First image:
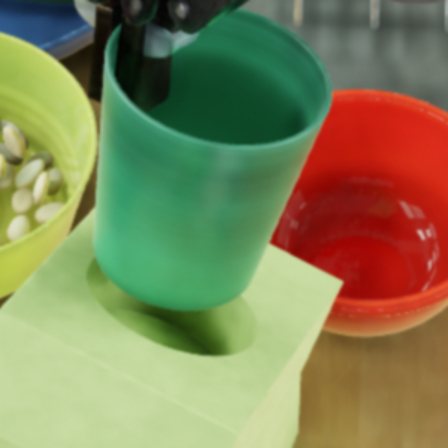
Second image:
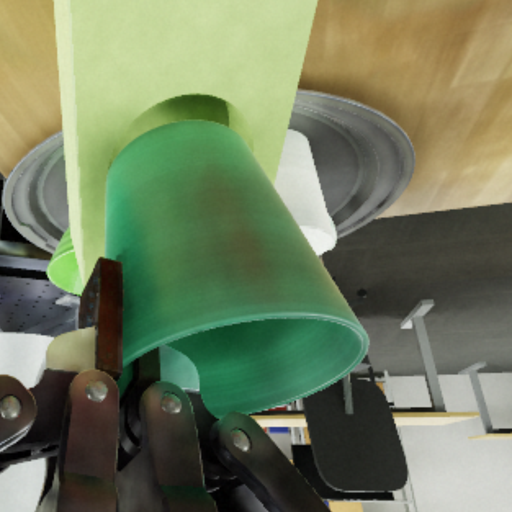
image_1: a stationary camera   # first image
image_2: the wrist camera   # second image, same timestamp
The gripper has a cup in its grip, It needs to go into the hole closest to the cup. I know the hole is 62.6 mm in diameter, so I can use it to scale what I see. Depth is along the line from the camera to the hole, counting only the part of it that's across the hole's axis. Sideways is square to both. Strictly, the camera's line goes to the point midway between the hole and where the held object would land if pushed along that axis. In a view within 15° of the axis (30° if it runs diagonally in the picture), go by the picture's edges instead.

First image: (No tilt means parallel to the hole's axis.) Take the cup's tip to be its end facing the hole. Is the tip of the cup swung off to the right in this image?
Yes.
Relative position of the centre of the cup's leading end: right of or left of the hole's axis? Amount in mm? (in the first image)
5.8 mm left
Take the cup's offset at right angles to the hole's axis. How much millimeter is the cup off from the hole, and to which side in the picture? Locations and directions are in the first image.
5.8 mm to the left
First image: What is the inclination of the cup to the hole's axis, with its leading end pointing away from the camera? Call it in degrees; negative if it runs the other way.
14
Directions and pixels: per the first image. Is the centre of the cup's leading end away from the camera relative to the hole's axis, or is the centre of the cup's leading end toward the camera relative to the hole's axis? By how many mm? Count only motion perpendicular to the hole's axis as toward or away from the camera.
5.4 mm away
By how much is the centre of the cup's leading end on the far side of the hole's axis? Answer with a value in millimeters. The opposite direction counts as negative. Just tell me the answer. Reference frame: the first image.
5.4
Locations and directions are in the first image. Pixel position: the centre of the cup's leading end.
(173, 257)
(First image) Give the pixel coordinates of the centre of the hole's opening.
(173, 301)
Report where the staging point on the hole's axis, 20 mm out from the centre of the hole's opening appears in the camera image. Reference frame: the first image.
(194, 253)
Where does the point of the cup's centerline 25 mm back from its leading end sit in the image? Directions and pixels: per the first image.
(187, 203)
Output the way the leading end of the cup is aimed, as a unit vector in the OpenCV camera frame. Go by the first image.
[-0.26, 0.75, 0.62]
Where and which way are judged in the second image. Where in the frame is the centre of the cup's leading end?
(177, 175)
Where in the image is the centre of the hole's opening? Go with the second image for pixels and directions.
(181, 167)
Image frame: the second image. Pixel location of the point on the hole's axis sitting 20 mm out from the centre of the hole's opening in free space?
(198, 193)
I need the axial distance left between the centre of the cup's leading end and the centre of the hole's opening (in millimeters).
12.6
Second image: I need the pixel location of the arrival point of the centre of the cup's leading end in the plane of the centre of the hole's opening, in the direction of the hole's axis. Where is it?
(167, 159)
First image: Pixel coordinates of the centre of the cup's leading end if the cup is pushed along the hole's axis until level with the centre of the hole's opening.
(160, 287)
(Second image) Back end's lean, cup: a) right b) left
b
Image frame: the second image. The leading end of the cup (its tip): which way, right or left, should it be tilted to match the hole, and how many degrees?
Left, 12°
